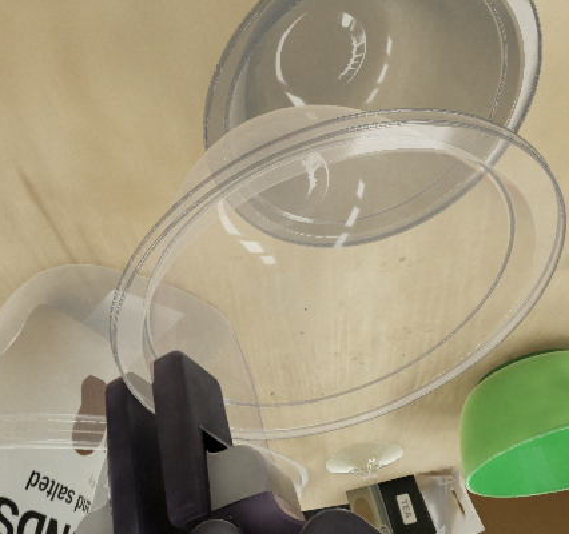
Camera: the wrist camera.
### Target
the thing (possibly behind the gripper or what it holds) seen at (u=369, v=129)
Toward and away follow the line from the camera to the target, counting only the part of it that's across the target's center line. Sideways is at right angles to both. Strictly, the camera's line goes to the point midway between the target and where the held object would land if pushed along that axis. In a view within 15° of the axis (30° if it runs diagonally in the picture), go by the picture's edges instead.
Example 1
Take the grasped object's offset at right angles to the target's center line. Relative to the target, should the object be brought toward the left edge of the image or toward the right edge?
It should be brought toward the right edge.
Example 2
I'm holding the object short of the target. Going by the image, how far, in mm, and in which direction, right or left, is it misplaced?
30.8 mm, left
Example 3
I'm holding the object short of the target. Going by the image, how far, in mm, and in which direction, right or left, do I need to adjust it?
30.8 mm, right
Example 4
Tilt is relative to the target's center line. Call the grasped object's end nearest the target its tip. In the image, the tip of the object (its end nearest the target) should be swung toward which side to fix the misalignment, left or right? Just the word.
right
